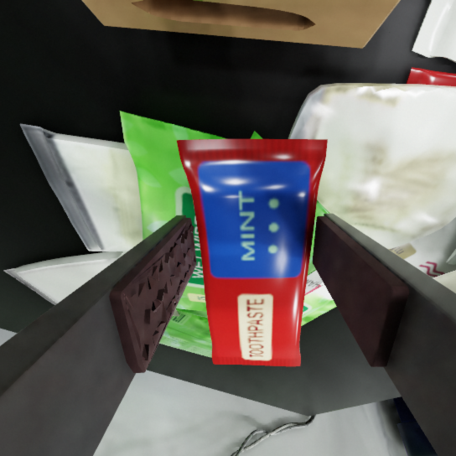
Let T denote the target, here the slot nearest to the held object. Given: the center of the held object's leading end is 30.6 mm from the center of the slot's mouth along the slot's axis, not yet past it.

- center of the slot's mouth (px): (226,14)
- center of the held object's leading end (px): (253,138)
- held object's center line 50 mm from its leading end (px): (256,275)
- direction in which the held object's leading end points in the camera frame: [-0.02, -0.88, -0.47]
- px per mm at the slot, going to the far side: 2.5
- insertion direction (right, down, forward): [0.06, -0.95, -0.29]
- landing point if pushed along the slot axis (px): (258,16)
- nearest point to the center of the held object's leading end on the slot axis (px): (224,136)
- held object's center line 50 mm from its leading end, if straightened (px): (246,285)

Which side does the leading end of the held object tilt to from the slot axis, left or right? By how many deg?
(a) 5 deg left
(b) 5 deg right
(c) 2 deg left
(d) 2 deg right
a

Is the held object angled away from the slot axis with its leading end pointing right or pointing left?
left

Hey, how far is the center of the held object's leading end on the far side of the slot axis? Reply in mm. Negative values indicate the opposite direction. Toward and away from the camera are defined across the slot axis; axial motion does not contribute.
-1.1

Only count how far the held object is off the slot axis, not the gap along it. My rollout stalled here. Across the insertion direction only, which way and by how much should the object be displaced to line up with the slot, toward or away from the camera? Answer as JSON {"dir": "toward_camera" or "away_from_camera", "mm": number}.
{"dir": "away_from_camera", "mm": 1.1}

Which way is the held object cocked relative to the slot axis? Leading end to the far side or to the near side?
near side

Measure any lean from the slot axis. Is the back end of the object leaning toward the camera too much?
No

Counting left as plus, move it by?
9.0 mm

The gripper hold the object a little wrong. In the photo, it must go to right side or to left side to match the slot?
Left side
